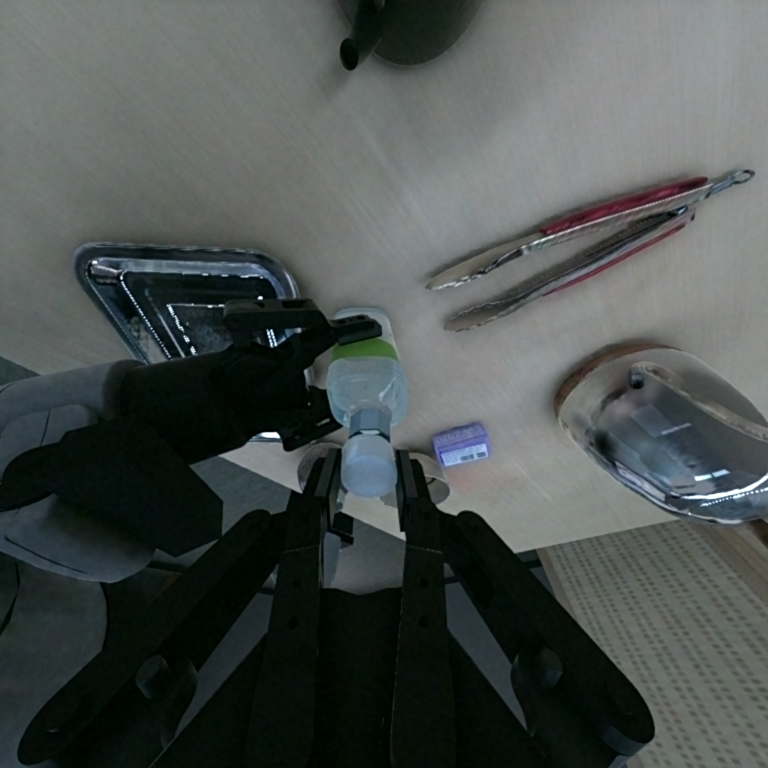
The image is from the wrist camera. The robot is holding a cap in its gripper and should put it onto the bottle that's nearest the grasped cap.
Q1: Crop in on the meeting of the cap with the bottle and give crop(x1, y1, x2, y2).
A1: crop(310, 390, 410, 490)
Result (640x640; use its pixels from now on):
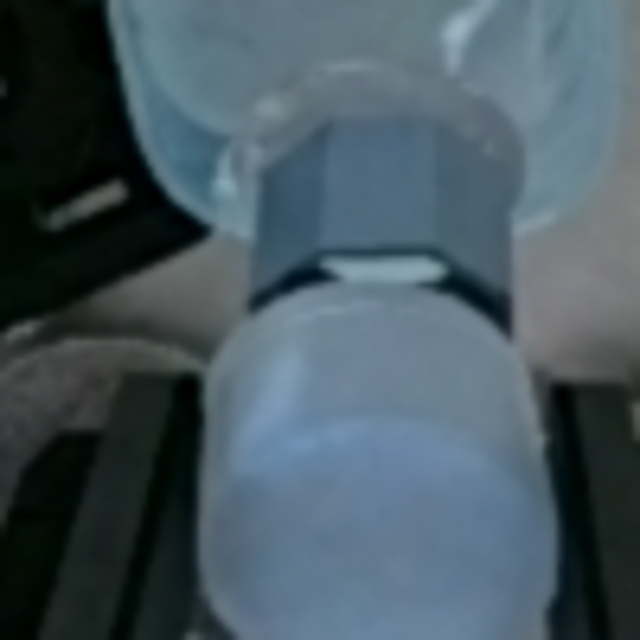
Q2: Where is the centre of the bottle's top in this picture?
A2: (381, 333)
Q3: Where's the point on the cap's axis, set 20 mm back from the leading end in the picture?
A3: (360, 572)
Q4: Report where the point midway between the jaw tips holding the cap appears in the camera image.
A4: (372, 501)
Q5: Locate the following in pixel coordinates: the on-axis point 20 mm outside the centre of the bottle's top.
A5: (373, 521)
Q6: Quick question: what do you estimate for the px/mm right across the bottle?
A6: 10.2
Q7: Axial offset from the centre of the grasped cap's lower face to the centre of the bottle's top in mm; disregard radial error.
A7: 5.7 mm
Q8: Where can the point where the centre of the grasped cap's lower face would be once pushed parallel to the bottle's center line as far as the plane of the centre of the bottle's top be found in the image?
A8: (372, 362)
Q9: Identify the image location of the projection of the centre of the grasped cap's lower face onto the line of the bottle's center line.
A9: (379, 382)
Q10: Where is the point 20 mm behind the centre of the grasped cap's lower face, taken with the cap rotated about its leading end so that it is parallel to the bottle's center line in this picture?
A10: (360, 609)
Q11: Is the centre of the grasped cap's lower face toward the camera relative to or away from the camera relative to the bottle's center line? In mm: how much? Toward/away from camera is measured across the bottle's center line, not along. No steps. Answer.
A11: away, 4.7 mm
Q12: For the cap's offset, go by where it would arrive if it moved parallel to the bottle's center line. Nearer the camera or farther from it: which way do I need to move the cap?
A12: Nearer the camera.
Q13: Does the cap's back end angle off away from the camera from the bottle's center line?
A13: no
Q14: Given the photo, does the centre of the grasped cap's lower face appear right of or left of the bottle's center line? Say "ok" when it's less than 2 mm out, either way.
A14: ok
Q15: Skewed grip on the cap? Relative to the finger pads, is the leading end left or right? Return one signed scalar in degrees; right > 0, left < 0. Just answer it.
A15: 0
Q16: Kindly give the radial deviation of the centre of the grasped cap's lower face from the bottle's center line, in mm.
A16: 4.8 mm
